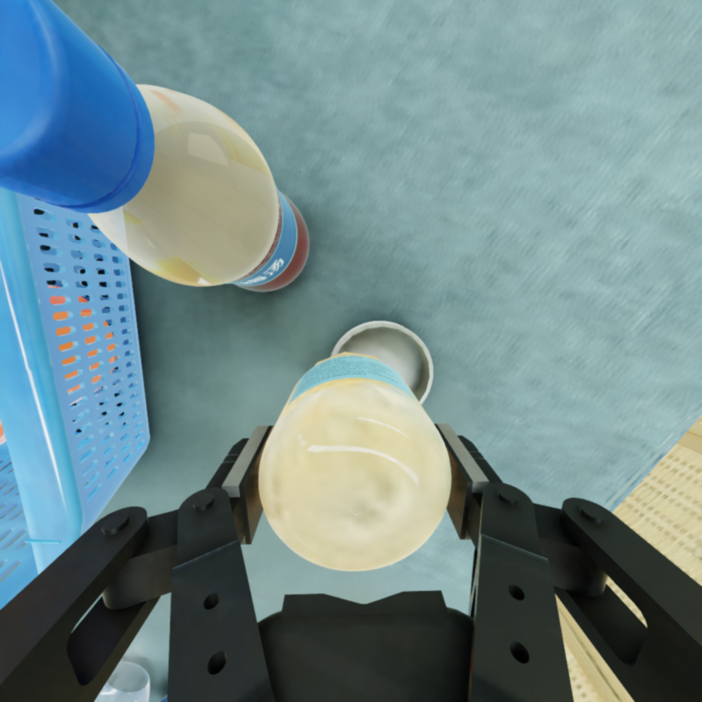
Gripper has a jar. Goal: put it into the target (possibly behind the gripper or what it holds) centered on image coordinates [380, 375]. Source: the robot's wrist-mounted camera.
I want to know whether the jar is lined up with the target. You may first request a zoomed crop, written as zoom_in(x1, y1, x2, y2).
zoom_in(220, 300, 510, 590)
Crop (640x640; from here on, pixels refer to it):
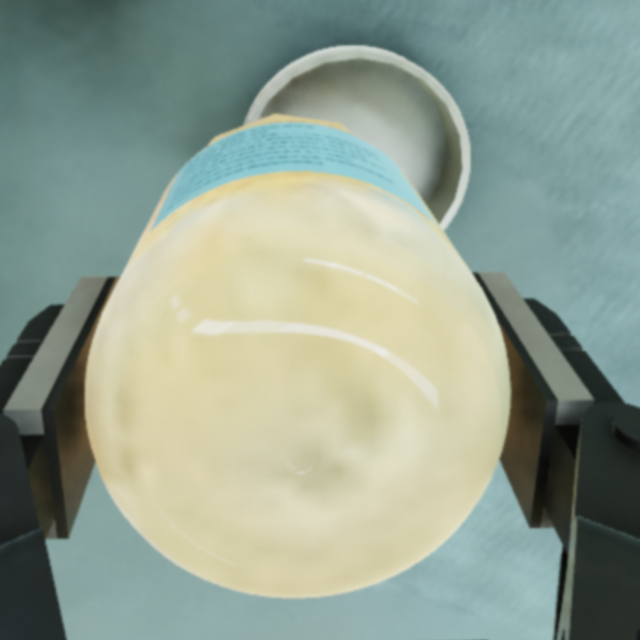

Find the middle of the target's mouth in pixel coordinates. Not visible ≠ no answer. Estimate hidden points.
(354, 166)

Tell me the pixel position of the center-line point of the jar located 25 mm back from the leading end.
(291, 277)

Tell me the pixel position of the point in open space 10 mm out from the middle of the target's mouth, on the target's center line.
(358, 176)

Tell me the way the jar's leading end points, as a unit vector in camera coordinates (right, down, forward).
[-0.02, -0.21, 0.98]

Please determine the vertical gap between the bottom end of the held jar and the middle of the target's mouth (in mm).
24.4

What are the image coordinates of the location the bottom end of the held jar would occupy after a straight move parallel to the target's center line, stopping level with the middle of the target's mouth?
(287, 199)

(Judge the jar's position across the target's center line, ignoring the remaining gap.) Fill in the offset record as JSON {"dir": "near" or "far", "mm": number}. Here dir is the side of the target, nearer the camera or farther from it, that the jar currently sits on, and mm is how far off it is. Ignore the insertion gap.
{"dir": "far", "mm": 5.8}

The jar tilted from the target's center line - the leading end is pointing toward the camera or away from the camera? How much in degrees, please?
0.5° toward
